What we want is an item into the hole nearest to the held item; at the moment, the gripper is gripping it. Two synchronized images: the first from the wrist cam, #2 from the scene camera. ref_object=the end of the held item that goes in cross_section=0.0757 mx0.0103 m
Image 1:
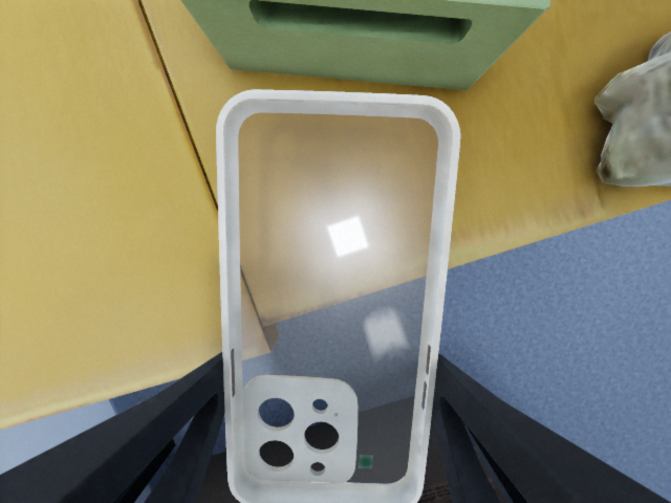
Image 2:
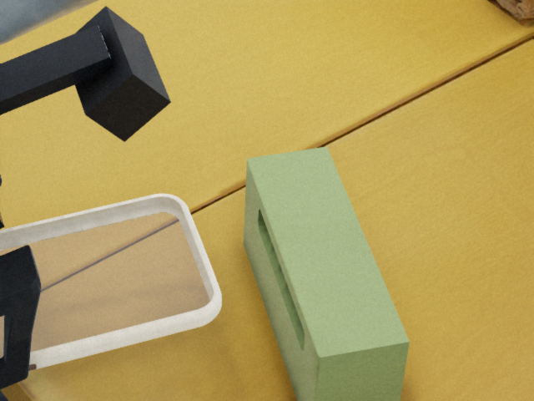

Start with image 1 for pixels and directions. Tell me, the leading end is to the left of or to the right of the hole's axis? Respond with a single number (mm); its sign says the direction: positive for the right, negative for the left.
-5

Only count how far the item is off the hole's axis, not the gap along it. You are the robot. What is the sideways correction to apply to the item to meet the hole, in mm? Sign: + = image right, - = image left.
+5 mm

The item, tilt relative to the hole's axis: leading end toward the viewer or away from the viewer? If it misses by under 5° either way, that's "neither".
neither

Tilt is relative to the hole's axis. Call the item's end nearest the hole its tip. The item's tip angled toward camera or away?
toward

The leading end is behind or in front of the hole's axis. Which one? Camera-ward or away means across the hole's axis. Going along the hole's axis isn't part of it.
In front

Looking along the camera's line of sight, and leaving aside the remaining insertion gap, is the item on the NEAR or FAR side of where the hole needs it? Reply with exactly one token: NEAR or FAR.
NEAR

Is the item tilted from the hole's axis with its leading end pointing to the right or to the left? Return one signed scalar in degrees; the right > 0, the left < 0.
-3

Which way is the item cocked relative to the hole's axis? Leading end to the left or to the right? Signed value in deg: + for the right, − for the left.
-3
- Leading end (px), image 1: (339, 94)
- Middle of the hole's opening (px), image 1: (359, 23)
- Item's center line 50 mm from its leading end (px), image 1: (333, 253)
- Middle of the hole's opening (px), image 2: (280, 278)
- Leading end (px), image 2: (204, 251)
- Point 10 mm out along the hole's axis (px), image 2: (258, 281)
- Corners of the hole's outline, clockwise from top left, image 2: (258, 206), (305, 334), (303, 355), (257, 227)
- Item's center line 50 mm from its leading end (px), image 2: (92, 278)
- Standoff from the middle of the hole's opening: 34 mm
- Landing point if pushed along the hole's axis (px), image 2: (279, 239)

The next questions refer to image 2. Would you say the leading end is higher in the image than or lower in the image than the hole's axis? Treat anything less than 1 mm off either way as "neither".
Higher

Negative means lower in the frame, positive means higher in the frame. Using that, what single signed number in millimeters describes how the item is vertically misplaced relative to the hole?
+17 mm

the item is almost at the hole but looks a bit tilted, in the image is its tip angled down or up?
its tip is angled up.

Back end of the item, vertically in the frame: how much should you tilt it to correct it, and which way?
5°, up
